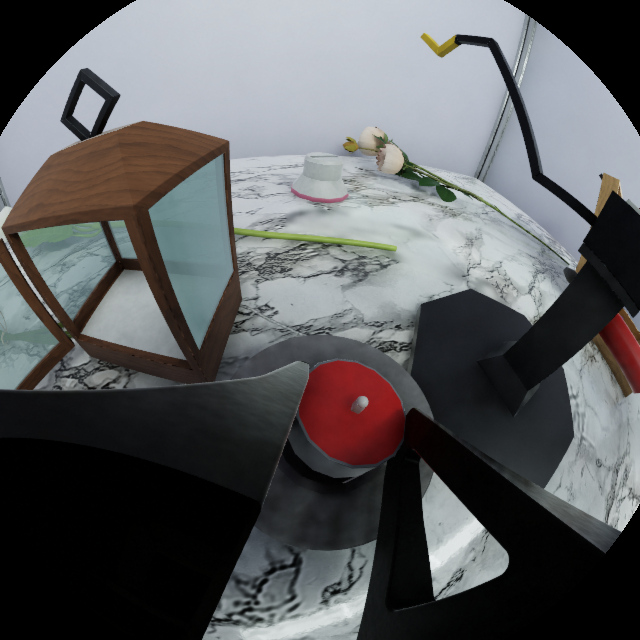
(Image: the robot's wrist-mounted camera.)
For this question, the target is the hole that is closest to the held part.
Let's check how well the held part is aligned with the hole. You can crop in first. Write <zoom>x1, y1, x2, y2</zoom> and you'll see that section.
<zoom>250, 340, 430, 520</zoom>
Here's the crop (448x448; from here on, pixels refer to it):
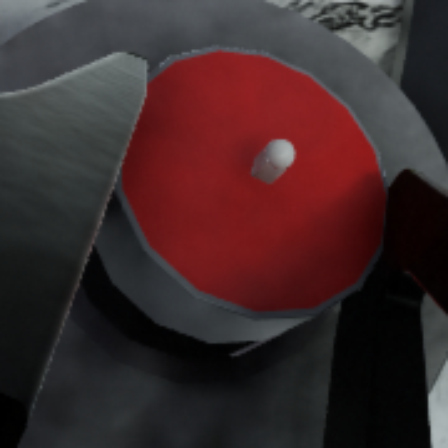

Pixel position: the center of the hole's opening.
[202, 229]

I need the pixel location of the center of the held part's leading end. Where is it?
[220, 212]

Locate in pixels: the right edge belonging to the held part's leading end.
[338, 220]

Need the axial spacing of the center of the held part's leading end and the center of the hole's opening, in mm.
6 mm

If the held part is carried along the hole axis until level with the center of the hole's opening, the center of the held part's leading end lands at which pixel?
[212, 223]

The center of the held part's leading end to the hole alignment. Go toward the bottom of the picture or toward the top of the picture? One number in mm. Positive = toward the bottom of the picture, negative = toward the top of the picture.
1

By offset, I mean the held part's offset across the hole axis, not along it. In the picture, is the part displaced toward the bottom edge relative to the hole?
No

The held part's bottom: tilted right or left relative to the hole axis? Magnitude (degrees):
left, 11°

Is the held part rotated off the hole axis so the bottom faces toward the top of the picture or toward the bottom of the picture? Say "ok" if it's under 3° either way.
down
